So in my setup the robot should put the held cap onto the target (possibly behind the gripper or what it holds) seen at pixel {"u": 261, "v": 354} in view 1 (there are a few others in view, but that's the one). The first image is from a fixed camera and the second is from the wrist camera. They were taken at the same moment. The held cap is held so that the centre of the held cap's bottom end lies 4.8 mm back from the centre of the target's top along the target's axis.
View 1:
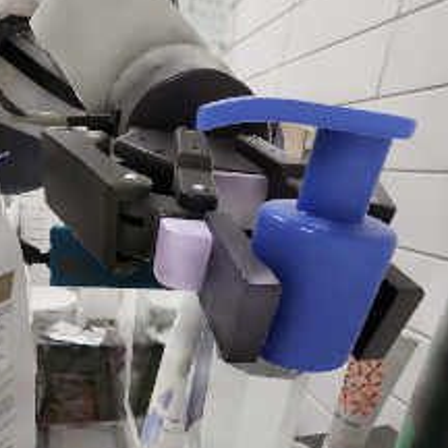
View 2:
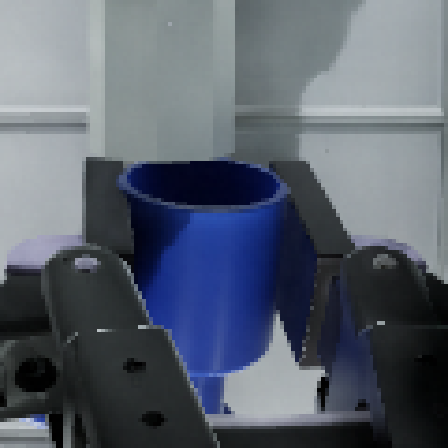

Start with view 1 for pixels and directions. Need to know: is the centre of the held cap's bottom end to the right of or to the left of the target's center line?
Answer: right
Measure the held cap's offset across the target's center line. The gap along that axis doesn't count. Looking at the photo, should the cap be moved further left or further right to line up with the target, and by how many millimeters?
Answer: Further left, 5.6 mm
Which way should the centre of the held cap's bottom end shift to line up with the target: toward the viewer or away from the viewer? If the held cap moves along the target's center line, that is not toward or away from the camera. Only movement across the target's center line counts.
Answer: toward
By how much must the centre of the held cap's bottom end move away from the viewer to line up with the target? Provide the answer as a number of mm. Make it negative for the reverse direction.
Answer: -4.9
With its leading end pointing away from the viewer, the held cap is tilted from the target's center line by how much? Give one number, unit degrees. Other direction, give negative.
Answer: +9
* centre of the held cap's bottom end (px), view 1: [288, 335]
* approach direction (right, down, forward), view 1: [-0.12, 0.93, 0.35]
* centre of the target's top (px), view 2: [160, 152]
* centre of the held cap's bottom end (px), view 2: [203, 180]
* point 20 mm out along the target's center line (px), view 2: [159, 264]
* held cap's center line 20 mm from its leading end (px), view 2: [195, 285]
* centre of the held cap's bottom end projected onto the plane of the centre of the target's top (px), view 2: [203, 153]
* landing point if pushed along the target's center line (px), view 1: [284, 352]
